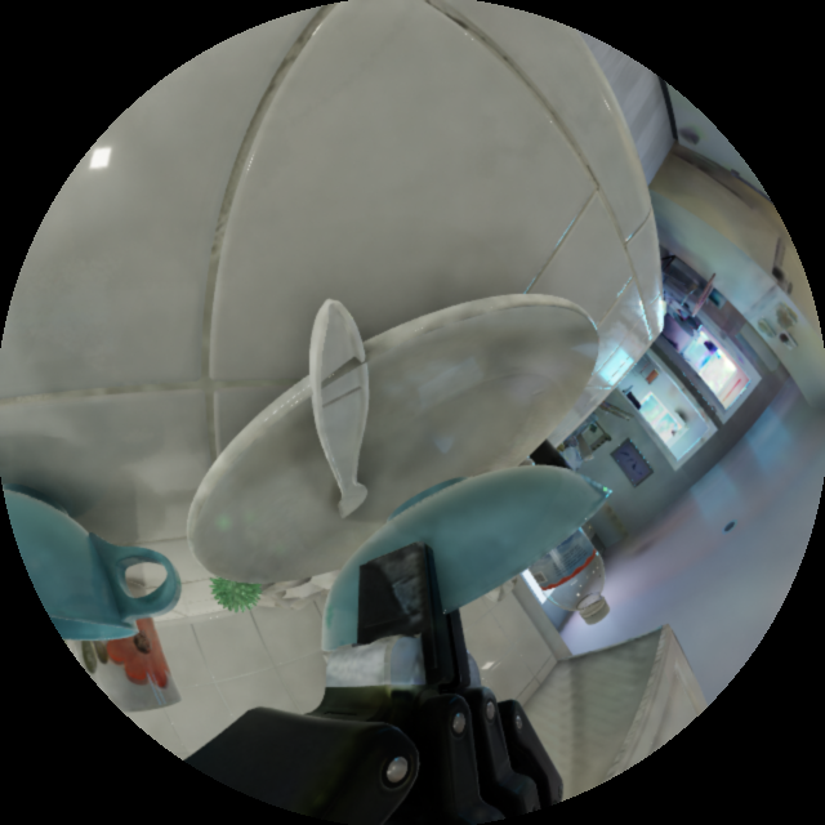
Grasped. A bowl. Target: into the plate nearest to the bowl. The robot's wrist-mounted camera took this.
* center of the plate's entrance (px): x=428, y=495

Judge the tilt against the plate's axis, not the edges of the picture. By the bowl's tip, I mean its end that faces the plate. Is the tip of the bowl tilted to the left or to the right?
The tip is tilted to the right.

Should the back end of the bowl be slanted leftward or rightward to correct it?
It should be slanted rightward.
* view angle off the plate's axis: 77°
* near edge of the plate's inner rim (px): x=357, y=367

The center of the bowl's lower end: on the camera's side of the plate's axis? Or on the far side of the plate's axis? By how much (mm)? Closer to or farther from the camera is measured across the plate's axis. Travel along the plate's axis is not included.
Can't tell exactly from this view: somewhere between 9 mm to the camera's side and 3 mm to the far side. I'd look again from closer, or from another side.
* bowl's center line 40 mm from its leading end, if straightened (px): x=472, y=571
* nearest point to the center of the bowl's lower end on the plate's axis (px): x=433, y=502
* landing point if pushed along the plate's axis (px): x=426, y=497
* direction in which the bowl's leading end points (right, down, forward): [-0.44, -0.71, 0.55]

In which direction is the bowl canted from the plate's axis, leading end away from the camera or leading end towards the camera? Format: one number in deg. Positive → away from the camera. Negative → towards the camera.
4

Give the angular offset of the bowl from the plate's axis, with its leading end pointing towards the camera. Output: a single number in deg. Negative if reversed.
-4
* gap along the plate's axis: 4 mm
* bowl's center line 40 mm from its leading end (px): x=469, y=573
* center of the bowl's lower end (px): x=430, y=504
